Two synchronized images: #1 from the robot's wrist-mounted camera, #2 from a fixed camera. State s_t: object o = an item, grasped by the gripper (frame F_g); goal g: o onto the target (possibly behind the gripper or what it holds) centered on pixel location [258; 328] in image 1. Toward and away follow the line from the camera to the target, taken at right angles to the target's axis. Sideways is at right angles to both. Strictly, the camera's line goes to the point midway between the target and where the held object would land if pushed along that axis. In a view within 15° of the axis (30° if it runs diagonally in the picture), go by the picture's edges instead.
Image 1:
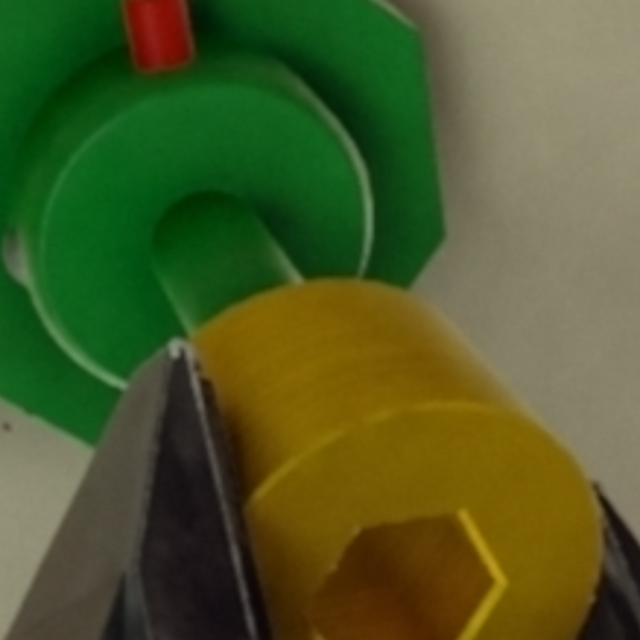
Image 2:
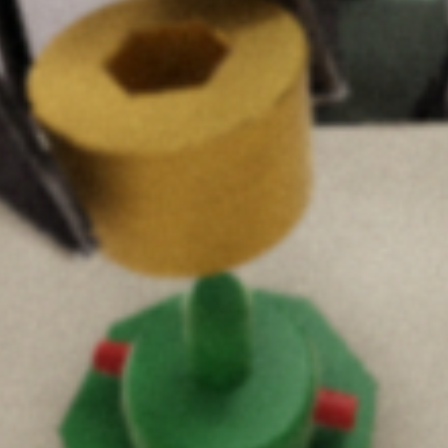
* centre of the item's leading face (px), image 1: (305, 459)
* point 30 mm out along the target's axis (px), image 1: (378, 523)
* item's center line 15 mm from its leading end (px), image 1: (392, 583)
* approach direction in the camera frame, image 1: [-0.29, -0.37, 0.89]
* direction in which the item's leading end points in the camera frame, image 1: [-0.37, -0.42, 0.83]
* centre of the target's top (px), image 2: (216, 288)
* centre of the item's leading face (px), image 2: (197, 181)
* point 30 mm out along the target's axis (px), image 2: (205, 89)
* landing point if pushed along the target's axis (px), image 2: (204, 277)
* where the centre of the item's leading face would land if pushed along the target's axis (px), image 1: (246, 358)
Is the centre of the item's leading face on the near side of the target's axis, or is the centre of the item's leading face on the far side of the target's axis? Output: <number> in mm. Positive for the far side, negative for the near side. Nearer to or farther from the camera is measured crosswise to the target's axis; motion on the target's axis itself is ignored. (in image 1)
2
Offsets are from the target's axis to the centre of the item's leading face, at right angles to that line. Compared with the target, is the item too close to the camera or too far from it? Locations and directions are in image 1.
Too far
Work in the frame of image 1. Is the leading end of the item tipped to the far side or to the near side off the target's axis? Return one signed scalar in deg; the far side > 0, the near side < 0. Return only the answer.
-6
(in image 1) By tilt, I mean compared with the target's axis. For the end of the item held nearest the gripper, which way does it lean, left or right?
right
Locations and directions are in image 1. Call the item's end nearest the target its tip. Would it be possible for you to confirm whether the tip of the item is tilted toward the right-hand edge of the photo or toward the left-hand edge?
It is tilted toward the left-hand edge.
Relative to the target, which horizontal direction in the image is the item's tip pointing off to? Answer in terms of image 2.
Right
